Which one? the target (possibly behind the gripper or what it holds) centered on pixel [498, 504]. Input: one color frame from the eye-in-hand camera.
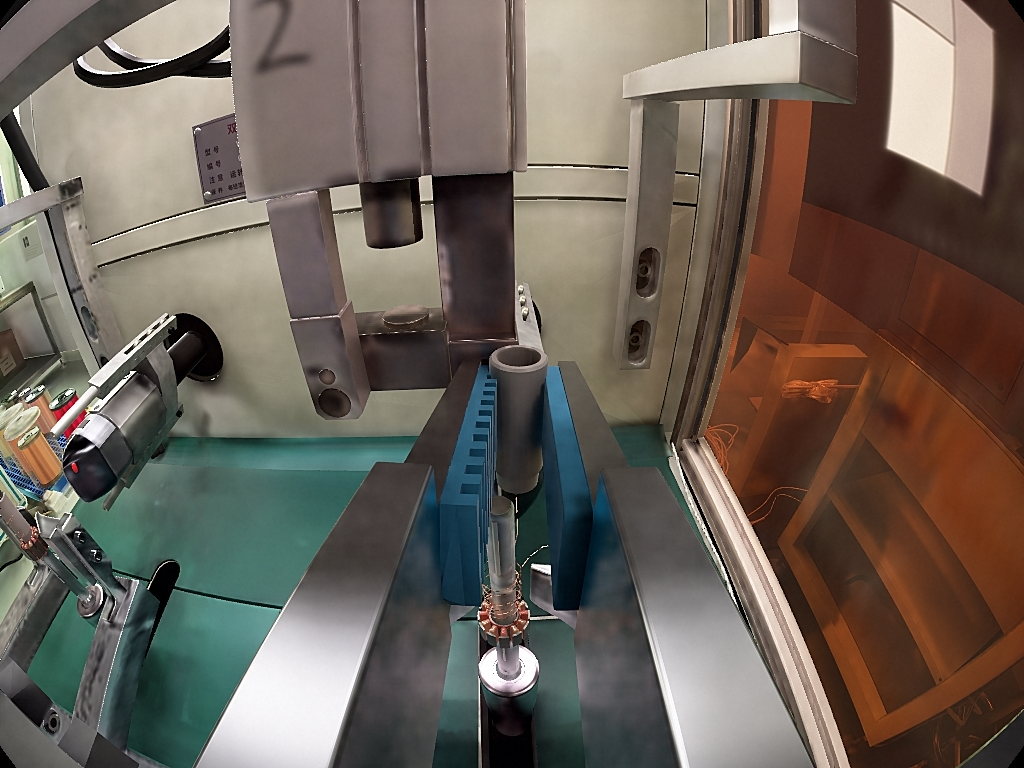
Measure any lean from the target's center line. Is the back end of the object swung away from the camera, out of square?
Yes

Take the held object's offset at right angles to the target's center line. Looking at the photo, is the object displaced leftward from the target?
No

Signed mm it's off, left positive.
-4.5 mm

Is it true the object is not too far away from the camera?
No

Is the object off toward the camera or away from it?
away
